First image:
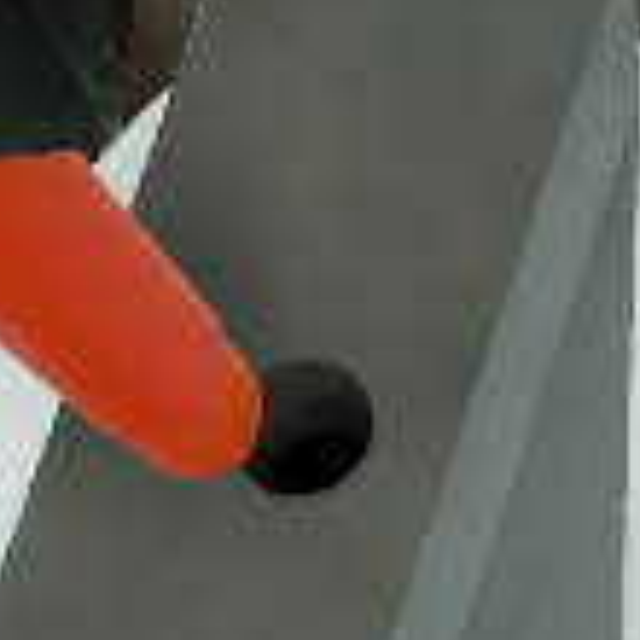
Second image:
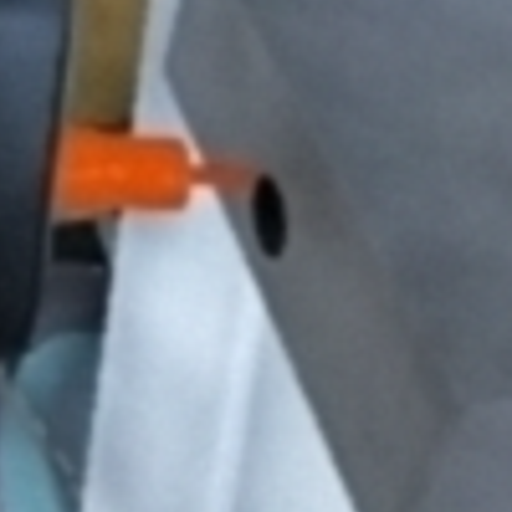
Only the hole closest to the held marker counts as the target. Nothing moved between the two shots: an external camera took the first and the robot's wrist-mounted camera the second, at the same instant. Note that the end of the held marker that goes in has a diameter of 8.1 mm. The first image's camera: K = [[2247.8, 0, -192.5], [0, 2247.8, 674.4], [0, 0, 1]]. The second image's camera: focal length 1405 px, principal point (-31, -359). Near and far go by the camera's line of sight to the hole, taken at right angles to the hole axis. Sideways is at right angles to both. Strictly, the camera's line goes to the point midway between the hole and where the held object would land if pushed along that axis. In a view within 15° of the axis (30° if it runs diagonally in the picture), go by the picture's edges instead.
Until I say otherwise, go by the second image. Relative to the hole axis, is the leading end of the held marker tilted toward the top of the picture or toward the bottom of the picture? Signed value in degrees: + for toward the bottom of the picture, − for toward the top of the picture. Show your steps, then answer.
Leading end at (255, 178)
20 mm back along its center line: (94, 169)
If it were straight, that would be at (95, 184)
The difference has a component of 15.4 px toward the top of the picture
At about 9.19 px/mm, that's 15.4 / 9.19 = 1.7 mm
Its back end leans asin(1.7 / 20) = 5° that way, so its leading end points toward the bottom of the picture
Answer: +5
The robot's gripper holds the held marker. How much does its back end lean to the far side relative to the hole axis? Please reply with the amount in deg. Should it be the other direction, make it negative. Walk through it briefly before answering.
Leading end at (255, 178)
20 mm back along its center line: (94, 169)
If it were straight, that would be at (95, 184)
The difference has a component of 1.2 px to the far side
At about 2.61 px/mm, that's 1.2 / 2.61 = 0.5 mm
Its back end leans asin(0.5 / 20) = 1° that way, so its leading end points to the near side
Answer: +1
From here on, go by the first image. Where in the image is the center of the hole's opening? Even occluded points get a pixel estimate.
(299, 426)
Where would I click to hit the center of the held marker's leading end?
(236, 451)
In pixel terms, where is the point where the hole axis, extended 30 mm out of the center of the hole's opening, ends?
(205, 239)
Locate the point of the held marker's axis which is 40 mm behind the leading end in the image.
(27, 242)
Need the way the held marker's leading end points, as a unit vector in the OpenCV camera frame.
[0.42, 0.16, 0.89]
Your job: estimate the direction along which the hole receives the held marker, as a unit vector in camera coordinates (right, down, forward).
[0.36, 0.23, 0.90]
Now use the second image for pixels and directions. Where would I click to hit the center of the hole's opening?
(268, 216)
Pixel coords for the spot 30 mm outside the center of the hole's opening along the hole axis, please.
(24, 227)
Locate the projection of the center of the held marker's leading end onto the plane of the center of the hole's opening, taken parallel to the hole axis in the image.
(265, 178)
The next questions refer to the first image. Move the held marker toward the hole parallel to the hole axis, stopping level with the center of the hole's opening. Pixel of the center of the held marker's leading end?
(239, 457)
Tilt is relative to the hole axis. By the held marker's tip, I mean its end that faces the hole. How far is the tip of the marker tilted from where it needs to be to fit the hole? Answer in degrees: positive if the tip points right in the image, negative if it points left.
+5°
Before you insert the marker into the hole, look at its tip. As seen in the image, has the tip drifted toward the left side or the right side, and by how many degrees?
The right side, 5 degrees
